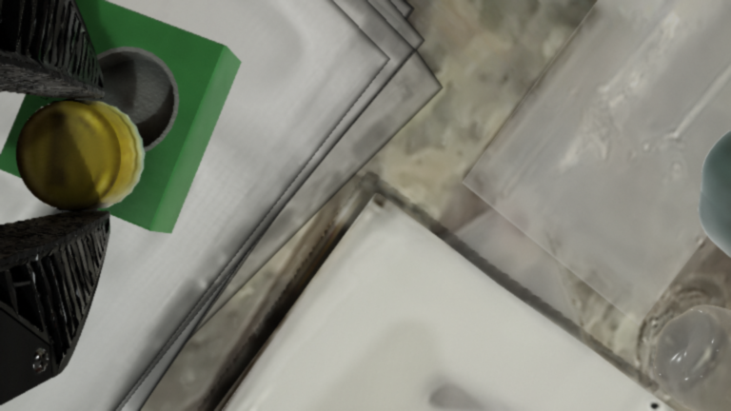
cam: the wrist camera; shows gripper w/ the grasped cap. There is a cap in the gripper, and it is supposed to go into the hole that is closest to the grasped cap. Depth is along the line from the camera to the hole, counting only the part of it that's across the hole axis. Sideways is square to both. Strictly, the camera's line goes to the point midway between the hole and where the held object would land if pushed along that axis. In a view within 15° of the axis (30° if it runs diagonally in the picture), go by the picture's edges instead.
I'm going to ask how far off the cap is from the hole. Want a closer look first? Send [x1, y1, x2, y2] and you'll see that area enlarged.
[0, 0, 360, 360]
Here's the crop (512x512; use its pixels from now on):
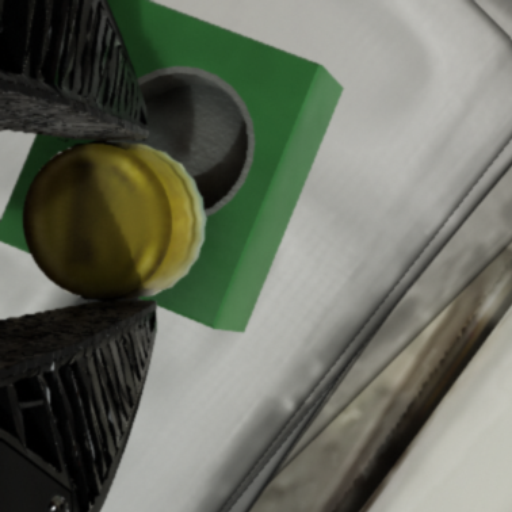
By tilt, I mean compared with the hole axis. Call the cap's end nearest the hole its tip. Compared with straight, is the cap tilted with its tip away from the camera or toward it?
It's tilted with its tip away from the camera.
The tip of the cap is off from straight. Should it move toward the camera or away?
toward
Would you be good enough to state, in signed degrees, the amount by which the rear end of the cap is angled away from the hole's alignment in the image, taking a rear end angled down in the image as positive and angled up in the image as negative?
+8°
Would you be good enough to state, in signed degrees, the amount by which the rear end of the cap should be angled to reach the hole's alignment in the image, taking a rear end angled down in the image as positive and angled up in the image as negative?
-8°
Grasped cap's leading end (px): (131, 221)
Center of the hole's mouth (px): (176, 144)
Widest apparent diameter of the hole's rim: 147 px
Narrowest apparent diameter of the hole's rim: 139 px
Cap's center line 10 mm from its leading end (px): (106, 221)
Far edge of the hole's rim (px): (112, 117)
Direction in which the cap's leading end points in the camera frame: [0.08, -0.07, 0.99]
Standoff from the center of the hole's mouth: 14.6 mm
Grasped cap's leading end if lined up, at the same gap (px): (145, 128)
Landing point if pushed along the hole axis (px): (163, 231)
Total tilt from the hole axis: 9°
